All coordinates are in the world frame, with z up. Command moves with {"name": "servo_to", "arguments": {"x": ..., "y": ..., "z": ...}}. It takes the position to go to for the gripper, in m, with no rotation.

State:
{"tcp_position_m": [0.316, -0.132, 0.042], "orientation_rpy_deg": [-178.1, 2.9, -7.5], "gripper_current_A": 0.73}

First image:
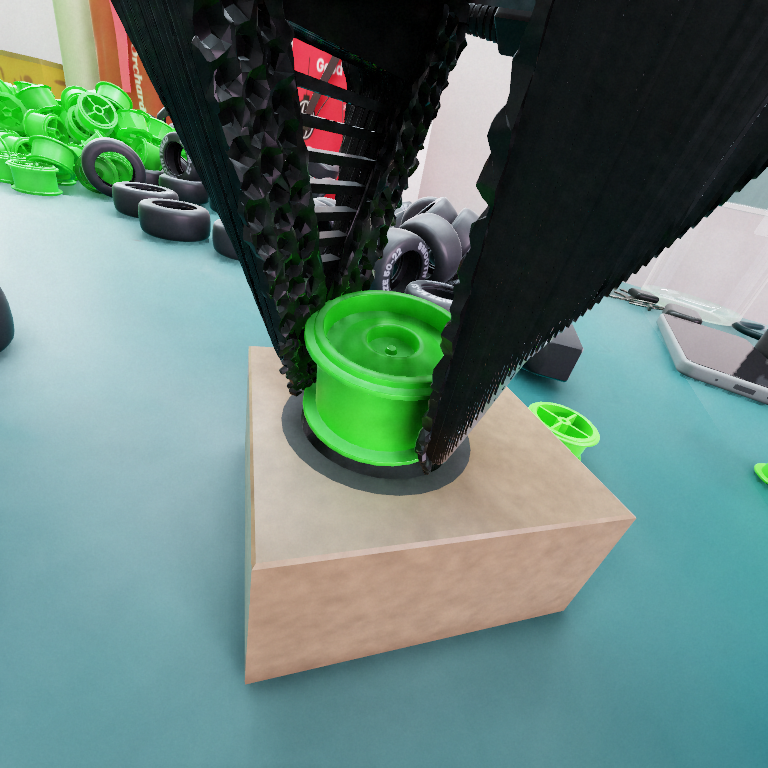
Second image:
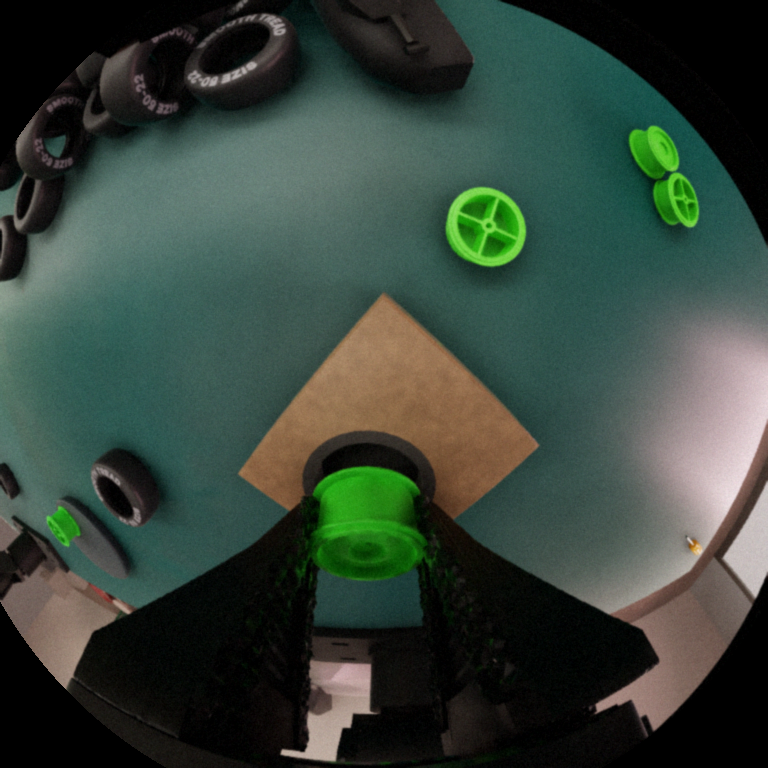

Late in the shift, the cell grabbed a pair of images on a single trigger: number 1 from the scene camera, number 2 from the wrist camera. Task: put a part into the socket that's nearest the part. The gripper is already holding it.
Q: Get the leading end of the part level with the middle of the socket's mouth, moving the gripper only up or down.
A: {"name": "servo_to", "arguments": {"x": 0.316, "y": -0.132, "z": 0.038}}
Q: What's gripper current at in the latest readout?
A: 0.73 A
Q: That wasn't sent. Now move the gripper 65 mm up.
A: {"name": "servo_to", "arguments": {"x": 0.316, "y": -0.132, "z": 0.107}}
